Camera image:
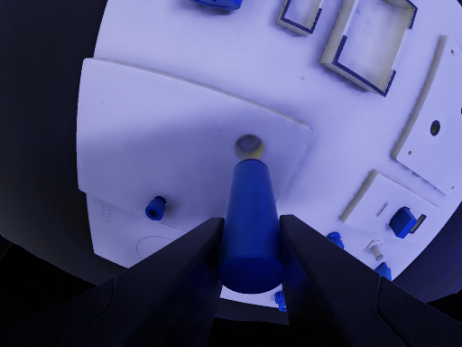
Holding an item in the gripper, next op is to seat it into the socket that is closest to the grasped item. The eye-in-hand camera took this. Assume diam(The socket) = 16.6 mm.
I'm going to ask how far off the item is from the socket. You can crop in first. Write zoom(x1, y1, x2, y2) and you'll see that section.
zoom(140, 90, 360, 310)
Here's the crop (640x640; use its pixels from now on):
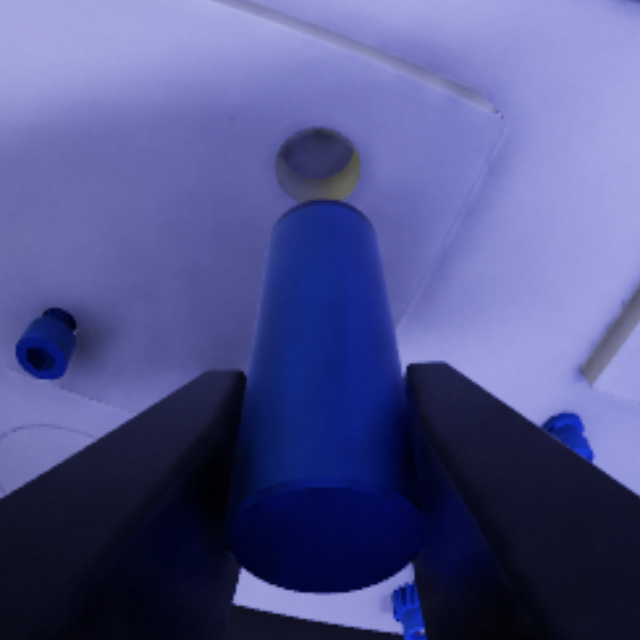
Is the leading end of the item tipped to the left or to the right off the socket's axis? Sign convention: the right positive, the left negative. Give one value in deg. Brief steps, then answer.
Leading end at (323, 249)
30 mm back along its center line: (325, 386)
If it were straight, that would be at (327, 392)
The difference has a component of 2.4 px to the left
At about 9.75 px/mm, that's 2.4 / 9.75 = 0.2 mm
Its back end leans asin(0.2 / 30) = 0° that way
Answer: 0
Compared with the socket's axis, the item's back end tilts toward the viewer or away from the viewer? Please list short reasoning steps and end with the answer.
If it were straight, the item would be seen about 29° from end-on
It's seen about 28° from end-on
Its back end leans 29 - 28 = 1° toward the viewer, so its leading end points away from the viewer
Answer: toward
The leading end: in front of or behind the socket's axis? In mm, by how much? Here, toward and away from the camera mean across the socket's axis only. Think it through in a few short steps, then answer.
Leading end at (323, 249), socket at (317, 168)
Gap along the axis ≈ 36.8 mm
Pushed straight in, it lands at (319, 156)
Its miss has a component of 11.8 px toward the viewer
Scale that way ≈ 4.74 px/mm
Offset = 11.8 / 4.74 = 2.5 mm
Answer: 2.5 mm in front
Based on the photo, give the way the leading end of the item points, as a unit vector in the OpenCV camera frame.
[0.07, -0.46, 0.89]
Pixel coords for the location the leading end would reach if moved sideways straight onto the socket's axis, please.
(320, 264)
